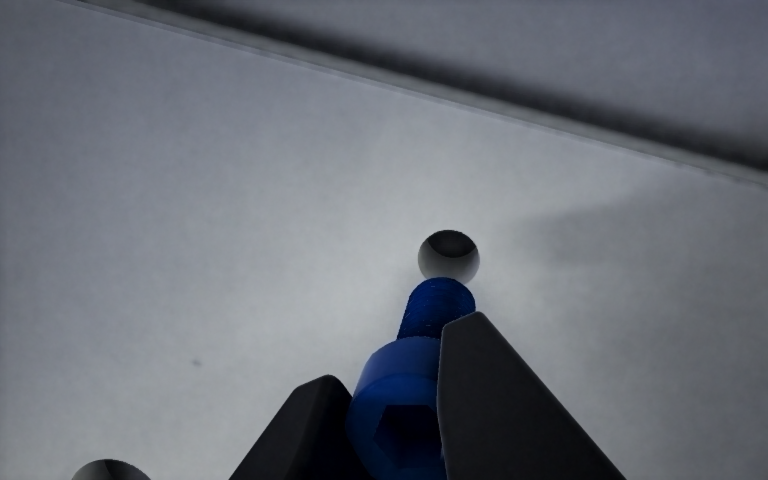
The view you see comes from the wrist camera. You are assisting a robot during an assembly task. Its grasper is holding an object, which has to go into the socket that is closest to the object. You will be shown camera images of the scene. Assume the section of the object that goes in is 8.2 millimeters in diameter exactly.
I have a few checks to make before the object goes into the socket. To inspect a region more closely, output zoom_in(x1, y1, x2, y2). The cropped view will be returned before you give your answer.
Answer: zoom_in(240, 120, 600, 480)
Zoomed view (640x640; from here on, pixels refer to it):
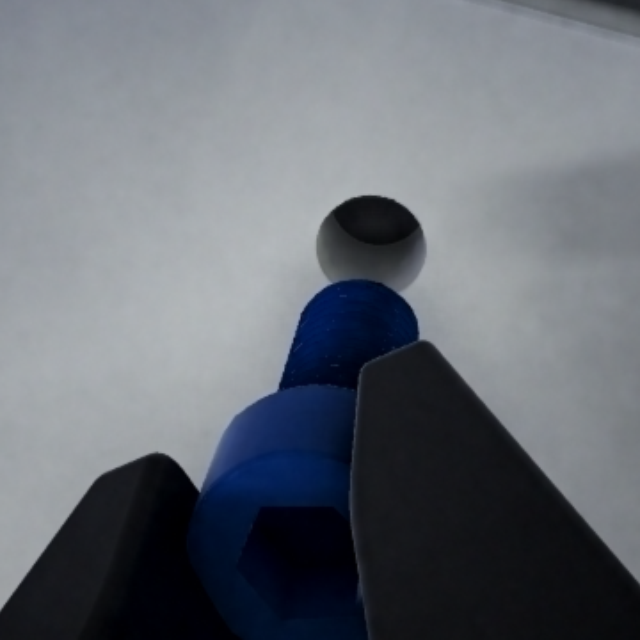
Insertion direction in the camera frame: [0.12, -0.30, 0.94]
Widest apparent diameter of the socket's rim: 108 px
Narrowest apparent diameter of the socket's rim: 100 px
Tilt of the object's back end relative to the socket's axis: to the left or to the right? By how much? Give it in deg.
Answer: Left, 2°
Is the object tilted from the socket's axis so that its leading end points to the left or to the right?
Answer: Right
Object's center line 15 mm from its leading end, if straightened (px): (344, 424)
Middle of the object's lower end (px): (359, 330)
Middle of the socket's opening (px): (371, 248)
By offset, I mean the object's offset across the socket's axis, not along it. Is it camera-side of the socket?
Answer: Yes.
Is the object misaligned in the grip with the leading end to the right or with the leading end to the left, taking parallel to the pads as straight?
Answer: Right
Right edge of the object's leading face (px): (419, 341)
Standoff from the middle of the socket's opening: 22.1 mm
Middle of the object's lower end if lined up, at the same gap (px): (354, 351)
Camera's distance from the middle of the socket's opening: 12.7 cm
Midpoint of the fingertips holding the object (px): (294, 481)
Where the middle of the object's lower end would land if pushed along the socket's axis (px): (375, 230)
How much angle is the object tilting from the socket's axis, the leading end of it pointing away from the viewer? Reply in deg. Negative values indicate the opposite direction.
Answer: -4
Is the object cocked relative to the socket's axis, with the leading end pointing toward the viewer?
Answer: Yes
